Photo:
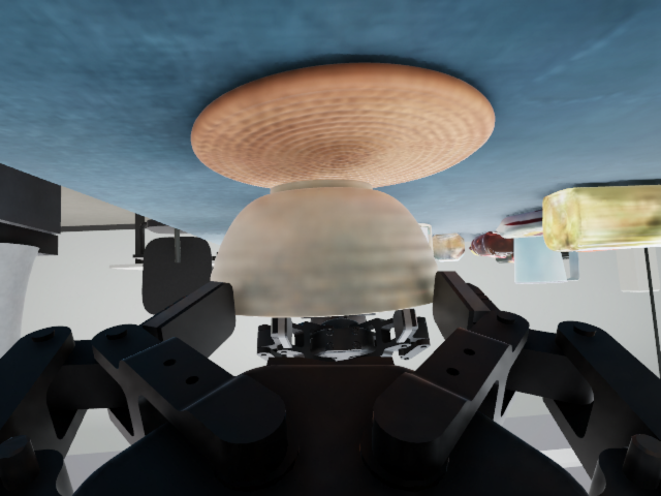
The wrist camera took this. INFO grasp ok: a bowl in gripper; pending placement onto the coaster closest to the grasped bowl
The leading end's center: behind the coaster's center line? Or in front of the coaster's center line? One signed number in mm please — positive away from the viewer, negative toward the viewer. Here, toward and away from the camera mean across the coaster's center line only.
-8.2

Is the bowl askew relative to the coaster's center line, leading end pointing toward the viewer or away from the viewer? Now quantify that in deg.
toward, 5°

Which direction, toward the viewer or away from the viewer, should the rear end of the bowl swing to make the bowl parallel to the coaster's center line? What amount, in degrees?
toward, 5°

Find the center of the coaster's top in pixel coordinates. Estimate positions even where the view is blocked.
[341, 158]

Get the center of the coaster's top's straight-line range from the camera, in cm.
20.3 cm

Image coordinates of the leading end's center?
[321, 188]

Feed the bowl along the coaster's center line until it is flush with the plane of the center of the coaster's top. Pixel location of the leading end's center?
[319, 154]

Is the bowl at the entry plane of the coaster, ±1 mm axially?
no

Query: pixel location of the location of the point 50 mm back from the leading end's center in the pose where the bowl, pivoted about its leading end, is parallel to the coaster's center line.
[326, 283]

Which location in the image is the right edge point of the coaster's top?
[480, 151]

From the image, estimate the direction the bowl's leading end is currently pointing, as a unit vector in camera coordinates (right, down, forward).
[-0.05, -1.00, 0.00]

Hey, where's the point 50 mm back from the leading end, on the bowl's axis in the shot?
[326, 282]
